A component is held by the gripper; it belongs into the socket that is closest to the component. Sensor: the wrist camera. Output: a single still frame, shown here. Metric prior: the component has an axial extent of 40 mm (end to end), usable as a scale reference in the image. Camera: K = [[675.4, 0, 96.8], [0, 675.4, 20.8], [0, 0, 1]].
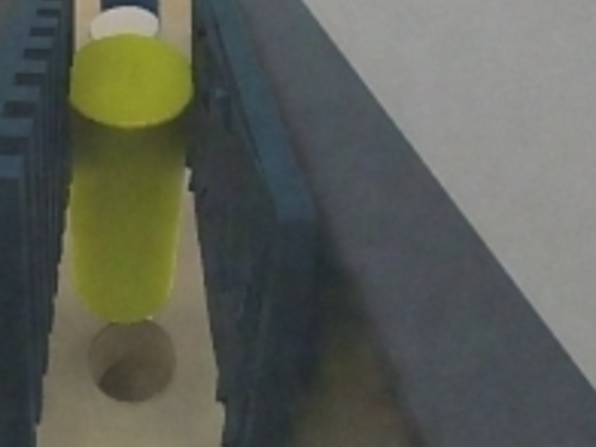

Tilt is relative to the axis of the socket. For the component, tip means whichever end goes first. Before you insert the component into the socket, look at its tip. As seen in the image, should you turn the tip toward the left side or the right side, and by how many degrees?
The right side, 5 degrees

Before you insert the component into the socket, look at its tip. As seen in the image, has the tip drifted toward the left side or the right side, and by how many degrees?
The left side, 5 degrees

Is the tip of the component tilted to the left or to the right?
The tip is tilted to the left.

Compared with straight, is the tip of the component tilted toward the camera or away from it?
The tip is tilted 6° away from the camera.
